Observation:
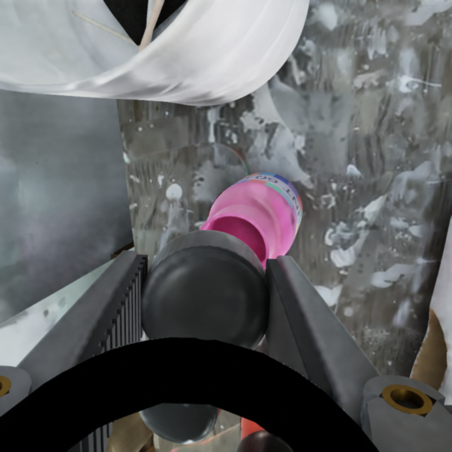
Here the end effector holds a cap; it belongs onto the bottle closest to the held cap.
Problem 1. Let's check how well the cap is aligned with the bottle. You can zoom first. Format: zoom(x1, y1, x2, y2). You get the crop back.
zoom(80, 160, 310, 390)
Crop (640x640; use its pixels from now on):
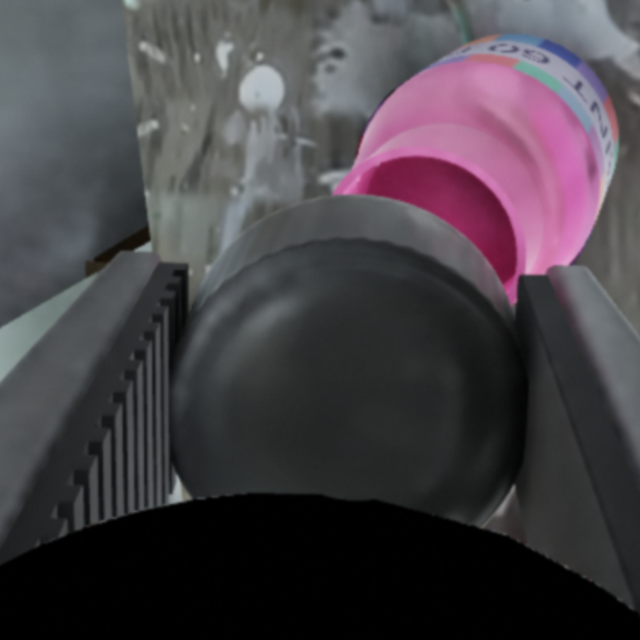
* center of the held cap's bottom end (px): [352, 352]
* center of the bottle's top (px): [420, 250]
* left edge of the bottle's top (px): [318, 243]
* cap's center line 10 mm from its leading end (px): [349, 390]
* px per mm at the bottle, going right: 7.4
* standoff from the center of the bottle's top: 31.6 mm
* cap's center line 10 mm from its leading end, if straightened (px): [324, 388]
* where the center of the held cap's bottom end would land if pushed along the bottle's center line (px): [419, 267]
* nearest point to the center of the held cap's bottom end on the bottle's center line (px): [353, 332]
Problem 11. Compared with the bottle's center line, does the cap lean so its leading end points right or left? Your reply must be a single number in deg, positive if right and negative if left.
-15
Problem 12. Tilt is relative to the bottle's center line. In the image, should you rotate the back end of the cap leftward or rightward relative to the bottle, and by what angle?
Leftward, 15°
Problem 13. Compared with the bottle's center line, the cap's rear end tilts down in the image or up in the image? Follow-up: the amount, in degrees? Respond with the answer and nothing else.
1 degree down
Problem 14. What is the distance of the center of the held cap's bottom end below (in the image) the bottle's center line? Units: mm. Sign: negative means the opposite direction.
2.3
